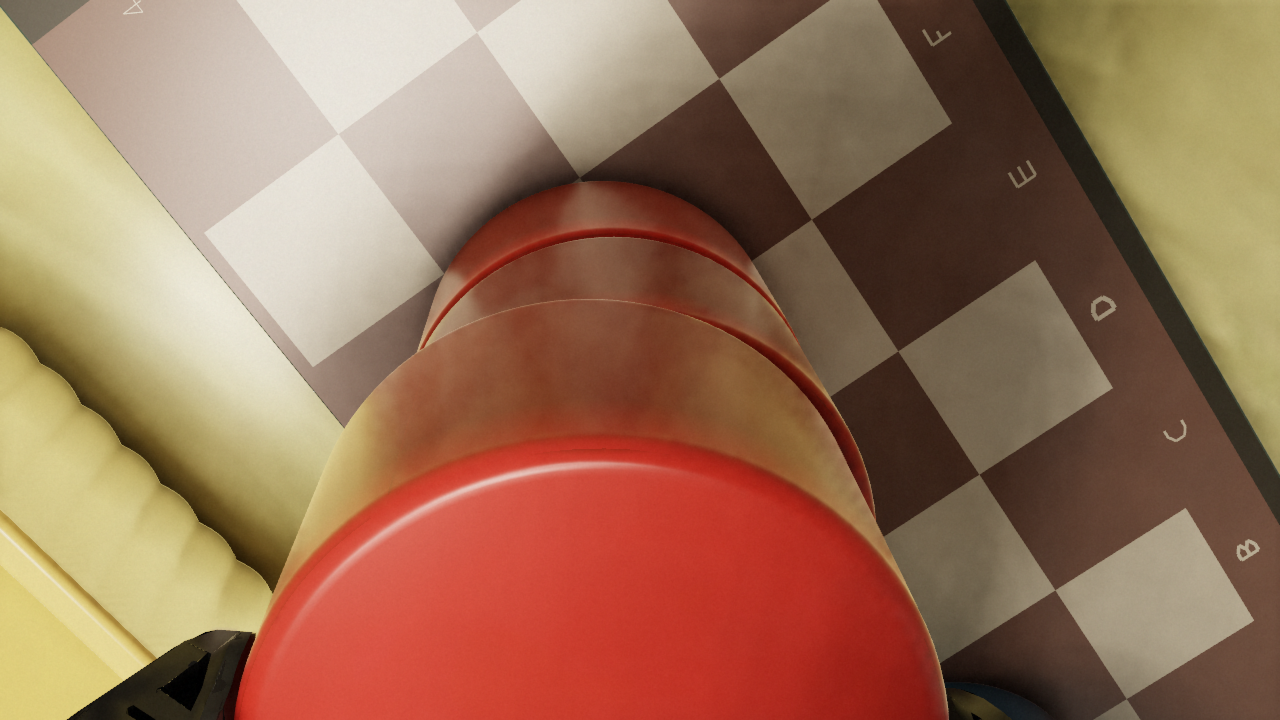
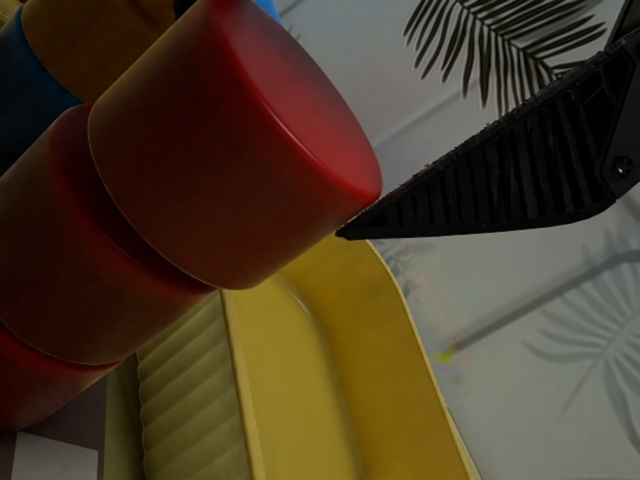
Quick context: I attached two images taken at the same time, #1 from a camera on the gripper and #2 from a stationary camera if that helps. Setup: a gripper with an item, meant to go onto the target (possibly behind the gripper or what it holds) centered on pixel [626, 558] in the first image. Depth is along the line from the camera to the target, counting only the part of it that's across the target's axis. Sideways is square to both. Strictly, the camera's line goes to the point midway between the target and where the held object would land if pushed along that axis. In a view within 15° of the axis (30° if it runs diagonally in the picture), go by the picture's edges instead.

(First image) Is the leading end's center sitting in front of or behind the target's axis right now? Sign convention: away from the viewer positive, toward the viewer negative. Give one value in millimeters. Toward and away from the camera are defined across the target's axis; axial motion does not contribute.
-5
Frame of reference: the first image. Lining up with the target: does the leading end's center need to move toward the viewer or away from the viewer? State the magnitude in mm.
5 mm away
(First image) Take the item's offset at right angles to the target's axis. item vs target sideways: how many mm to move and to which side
4 mm, right
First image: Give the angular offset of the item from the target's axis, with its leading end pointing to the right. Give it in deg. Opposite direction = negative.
1
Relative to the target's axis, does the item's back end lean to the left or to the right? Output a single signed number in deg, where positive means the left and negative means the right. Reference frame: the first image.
1
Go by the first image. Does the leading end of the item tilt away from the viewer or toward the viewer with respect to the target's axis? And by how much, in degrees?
1° toward
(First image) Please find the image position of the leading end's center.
(587, 554)
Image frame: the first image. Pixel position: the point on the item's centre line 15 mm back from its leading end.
(590, 631)
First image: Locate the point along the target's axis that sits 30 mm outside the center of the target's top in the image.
(645, 711)
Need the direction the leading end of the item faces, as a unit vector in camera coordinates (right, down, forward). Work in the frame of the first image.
[-0.05, -0.33, 0.94]
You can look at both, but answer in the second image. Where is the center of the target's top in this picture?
(157, 192)
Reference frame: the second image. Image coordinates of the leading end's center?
(185, 192)
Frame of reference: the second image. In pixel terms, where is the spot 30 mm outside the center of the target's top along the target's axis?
(245, 114)
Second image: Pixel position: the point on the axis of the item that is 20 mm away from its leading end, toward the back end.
(248, 139)
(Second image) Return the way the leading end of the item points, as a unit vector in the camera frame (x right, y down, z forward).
[-0.76, 0.55, 0.36]
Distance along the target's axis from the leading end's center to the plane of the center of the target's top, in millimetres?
8 mm
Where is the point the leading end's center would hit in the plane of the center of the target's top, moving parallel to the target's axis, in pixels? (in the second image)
(161, 212)
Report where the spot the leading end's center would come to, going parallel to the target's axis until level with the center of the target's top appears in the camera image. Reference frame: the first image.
(585, 520)
